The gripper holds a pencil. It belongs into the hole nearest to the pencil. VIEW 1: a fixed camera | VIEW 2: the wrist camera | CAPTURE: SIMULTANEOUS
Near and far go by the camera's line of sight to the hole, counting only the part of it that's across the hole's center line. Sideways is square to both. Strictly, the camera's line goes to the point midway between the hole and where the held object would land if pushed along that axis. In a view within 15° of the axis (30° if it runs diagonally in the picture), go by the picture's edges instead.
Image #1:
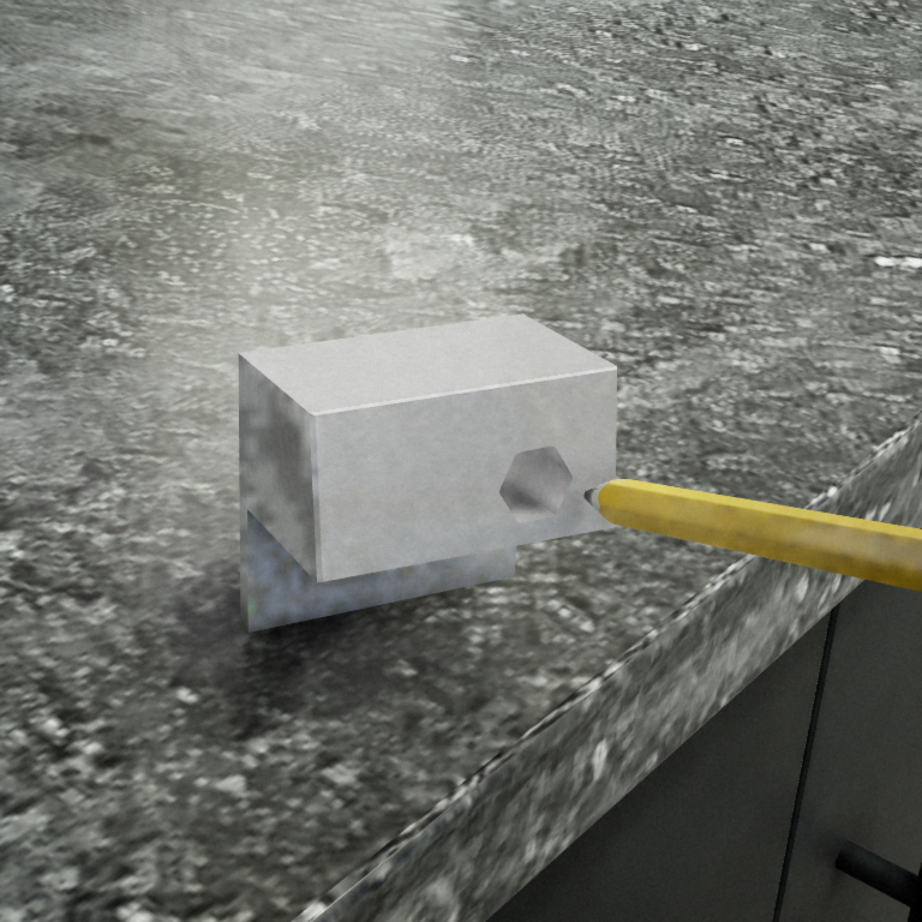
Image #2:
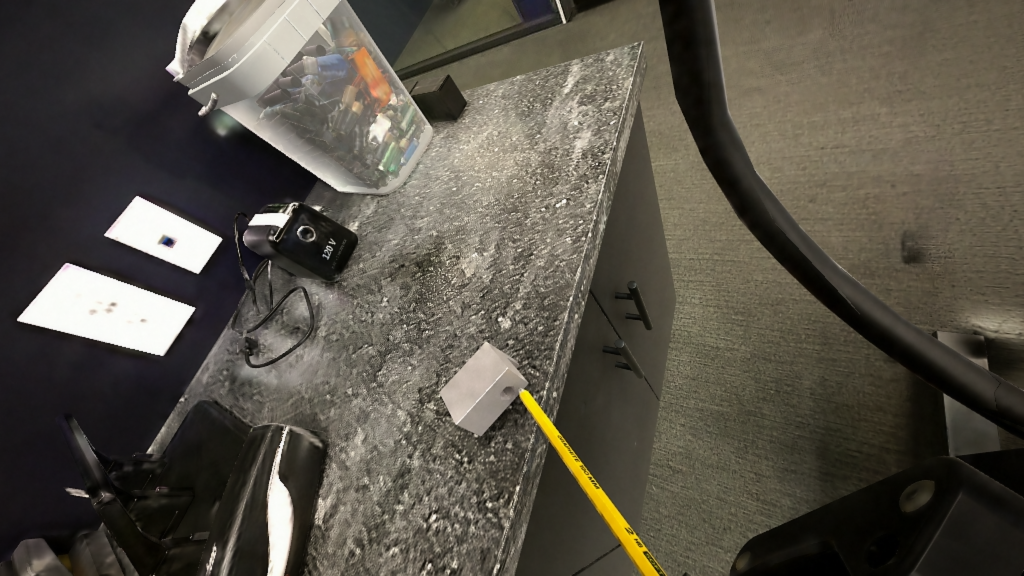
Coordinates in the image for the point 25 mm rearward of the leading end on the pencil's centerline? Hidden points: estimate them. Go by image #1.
(661, 509)
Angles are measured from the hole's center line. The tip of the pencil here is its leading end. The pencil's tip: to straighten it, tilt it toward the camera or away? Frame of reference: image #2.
Toward, by 14°.
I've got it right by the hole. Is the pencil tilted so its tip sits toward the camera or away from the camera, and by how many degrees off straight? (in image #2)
Tip away from the camera, 14°
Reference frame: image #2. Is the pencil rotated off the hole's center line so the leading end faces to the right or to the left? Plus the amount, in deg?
2° right
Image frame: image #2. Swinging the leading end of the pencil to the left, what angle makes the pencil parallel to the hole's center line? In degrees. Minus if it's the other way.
2
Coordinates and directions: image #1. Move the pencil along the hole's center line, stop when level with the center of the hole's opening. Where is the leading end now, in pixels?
(582, 491)
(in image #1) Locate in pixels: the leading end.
(587, 495)
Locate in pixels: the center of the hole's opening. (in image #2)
(507, 393)
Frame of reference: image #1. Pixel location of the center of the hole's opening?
(536, 484)
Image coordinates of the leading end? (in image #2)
(518, 387)
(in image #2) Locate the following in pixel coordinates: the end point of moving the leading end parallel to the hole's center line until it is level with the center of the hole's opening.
(517, 385)
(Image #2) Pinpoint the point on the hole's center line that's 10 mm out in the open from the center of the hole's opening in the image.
(514, 401)
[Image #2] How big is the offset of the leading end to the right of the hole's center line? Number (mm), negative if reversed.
8.8
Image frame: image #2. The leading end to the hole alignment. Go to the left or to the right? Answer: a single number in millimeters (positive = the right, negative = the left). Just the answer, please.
-8.8
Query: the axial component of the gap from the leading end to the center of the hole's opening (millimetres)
2.1
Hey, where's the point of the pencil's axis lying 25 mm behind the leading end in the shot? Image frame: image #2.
(532, 406)
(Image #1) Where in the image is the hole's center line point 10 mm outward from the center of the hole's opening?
(563, 504)
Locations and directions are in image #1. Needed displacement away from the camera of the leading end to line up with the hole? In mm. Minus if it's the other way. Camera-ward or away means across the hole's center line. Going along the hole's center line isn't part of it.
-8.1
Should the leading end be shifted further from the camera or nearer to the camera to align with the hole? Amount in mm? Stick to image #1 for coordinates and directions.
8.1 mm nearer
